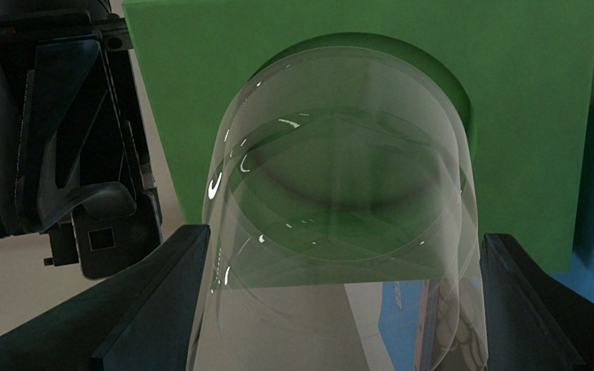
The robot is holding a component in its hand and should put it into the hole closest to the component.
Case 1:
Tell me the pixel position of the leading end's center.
(341, 164)
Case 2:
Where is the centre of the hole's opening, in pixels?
(353, 144)
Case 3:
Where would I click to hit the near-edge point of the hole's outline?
(356, 32)
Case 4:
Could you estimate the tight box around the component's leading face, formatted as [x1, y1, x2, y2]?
[215, 44, 467, 266]
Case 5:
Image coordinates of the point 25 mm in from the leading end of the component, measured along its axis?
(340, 204)
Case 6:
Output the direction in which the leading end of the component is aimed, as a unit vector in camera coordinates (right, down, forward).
[0.02, -0.45, 0.89]
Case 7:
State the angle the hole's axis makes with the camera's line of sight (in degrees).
34.3
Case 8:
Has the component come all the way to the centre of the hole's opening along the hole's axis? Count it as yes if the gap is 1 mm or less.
No
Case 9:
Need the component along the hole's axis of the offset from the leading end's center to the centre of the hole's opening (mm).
11.2
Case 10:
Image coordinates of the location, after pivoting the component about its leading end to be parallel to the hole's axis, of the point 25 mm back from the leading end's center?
(339, 213)
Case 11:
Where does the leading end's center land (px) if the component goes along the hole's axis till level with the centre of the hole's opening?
(342, 145)
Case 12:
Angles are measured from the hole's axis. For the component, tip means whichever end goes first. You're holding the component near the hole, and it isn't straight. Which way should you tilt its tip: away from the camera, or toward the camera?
toward
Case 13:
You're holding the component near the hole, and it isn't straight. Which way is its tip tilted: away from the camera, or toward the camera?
away
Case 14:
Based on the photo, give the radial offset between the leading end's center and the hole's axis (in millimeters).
3.8
